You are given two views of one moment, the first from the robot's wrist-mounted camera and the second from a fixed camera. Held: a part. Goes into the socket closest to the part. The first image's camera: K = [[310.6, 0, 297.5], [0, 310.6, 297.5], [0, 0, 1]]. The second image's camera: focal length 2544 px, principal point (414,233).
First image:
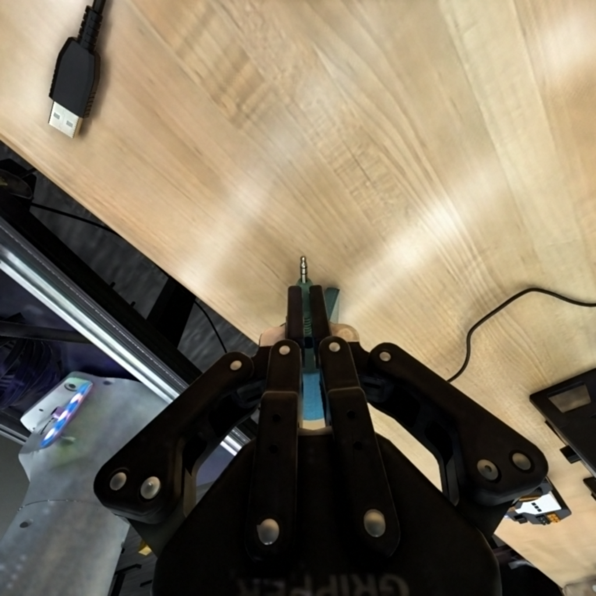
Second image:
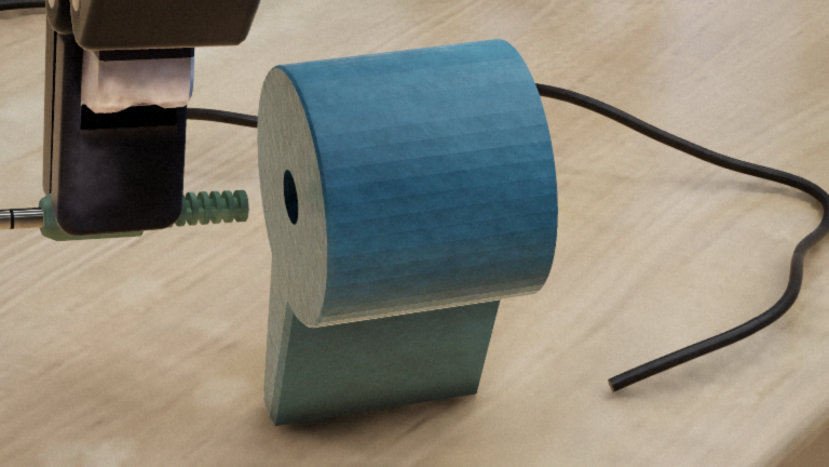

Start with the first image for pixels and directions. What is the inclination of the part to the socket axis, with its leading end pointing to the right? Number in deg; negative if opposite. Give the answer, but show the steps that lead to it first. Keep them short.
Leading end at (306,331)
50 mm back along its center line: (303,257)
If it were straight, that would be at (304,252)
The difference has a component of 1.1 px to the left
At about 2.14 px/mm, that's 1.1 / 2.14 = 0.5 mm
Its tail end leans asin(0.5 / 50) = 1° that way, so its leading end points to the right
Answer: 1
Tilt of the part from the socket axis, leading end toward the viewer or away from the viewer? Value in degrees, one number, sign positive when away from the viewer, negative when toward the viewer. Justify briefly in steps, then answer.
If it were straight, the part would be seen about 48° from end-on
It's seen about 43° from end-on
Its tail end leans 48 - 43 = 5° toward the viewer, so its leading end points away from the viewer
Answer: 5
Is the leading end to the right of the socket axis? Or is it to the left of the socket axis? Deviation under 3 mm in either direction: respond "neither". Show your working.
Leading end at (306,331), socket at (307,342)
Gap along the axis ≈ 8.6 mm
Pushed straight in, it lands at (307,342)
Its miss has a component of 0.9 px to the left
Scale that way ≈ 1.72 px/mm
Offset = 0.9 / 1.72 = 0.5 mm
Answer: neither
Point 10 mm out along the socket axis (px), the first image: (307,329)
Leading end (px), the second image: (244,205)
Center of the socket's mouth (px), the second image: (290,197)
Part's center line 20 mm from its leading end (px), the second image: (134,211)
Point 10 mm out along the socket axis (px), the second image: (236,204)
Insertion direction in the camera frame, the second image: [0.95, -0.13, 0.28]
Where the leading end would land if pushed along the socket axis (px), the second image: (291,199)
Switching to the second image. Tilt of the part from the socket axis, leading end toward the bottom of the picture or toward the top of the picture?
Down
